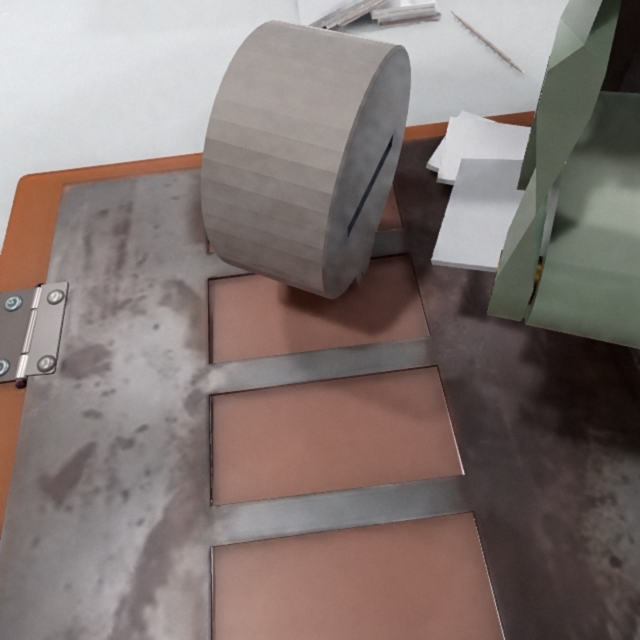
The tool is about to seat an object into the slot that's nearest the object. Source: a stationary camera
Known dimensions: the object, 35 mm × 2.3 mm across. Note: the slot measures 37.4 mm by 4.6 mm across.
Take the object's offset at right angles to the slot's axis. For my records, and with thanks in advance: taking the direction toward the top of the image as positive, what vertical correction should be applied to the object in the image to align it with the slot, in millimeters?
+1.1 mm
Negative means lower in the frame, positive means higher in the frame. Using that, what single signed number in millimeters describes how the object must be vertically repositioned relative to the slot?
+1.1 mm
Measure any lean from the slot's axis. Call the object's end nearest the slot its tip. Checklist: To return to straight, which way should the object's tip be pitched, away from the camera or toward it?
The tip should be pitched 10° toward the camera.
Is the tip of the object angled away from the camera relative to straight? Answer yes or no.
yes
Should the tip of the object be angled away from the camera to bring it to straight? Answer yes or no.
no
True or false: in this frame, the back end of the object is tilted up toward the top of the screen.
True
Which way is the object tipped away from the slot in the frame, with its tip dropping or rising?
dropping
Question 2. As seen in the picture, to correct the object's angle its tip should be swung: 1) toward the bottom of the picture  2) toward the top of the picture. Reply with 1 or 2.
2
